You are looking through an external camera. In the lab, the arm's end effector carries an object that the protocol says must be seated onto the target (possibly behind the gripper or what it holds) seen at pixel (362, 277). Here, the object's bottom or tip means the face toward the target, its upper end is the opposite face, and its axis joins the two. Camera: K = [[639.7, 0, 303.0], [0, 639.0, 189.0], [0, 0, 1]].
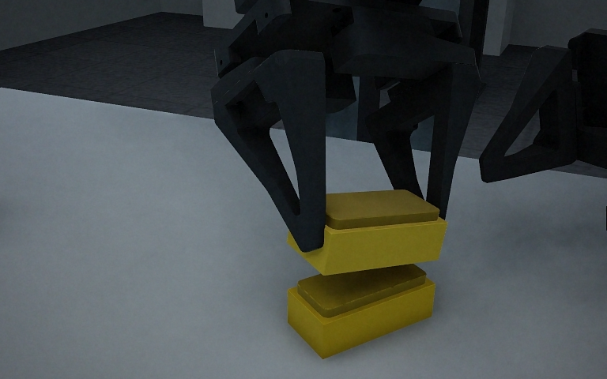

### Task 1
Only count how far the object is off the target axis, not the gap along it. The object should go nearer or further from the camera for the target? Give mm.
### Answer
Further, 3.7 mm.
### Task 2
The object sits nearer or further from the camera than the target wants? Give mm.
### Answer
Nearer, 3.7 mm.
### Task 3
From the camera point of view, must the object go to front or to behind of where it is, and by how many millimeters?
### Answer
To behind, 3.7 mm
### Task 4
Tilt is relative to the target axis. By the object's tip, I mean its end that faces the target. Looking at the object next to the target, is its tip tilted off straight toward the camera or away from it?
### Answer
Its tip is tilted off toward the camera.
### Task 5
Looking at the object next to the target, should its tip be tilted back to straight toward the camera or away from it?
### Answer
Its tip should be tilted back away from the camera.
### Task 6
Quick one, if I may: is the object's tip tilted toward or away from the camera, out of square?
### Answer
Toward
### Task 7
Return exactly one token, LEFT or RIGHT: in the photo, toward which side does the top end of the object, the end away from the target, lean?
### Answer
RIGHT
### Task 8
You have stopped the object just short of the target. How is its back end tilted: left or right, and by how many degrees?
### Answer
Right, 8°
